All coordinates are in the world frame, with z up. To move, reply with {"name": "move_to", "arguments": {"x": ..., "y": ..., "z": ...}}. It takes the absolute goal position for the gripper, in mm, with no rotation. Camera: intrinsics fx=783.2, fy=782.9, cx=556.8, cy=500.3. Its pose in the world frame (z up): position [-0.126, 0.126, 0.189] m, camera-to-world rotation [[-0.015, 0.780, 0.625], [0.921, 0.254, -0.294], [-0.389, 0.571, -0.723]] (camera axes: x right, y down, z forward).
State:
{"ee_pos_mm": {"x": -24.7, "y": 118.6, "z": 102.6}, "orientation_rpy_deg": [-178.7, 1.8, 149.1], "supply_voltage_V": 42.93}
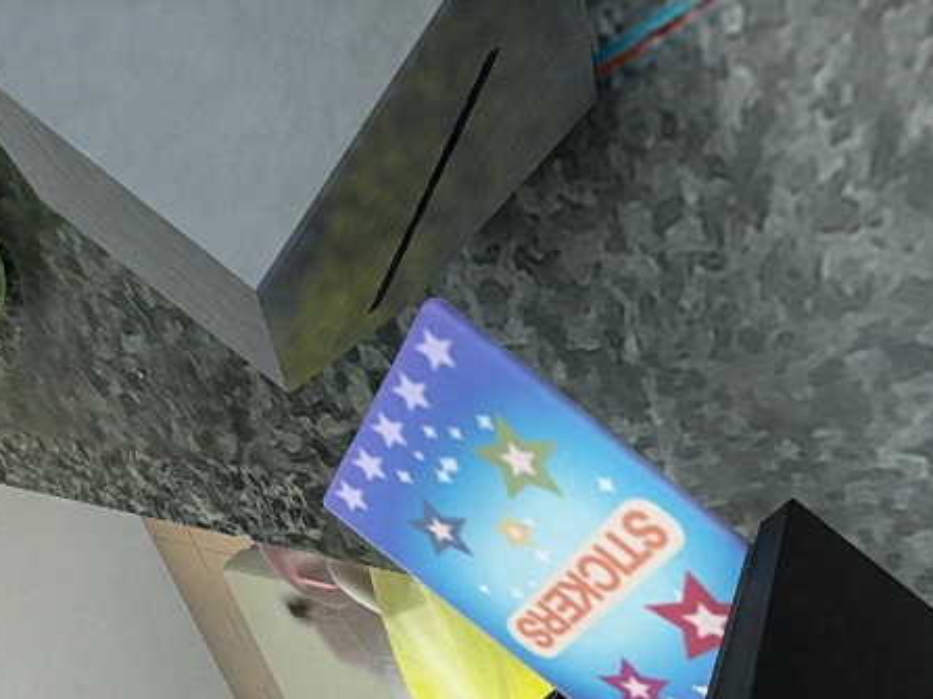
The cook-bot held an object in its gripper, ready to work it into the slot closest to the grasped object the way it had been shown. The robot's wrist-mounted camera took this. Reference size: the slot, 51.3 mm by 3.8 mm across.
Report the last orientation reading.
[-178.7, 1.8, 149.1]
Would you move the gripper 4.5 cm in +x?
{"name": "move_to", "arguments": {"x": 20.3, "y": 118.6, "z": 102.6}}
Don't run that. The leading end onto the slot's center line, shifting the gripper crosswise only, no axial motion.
{"name": "move_to", "arguments": {"x": -42.1, "y": 129.1, "z": 77.5}}
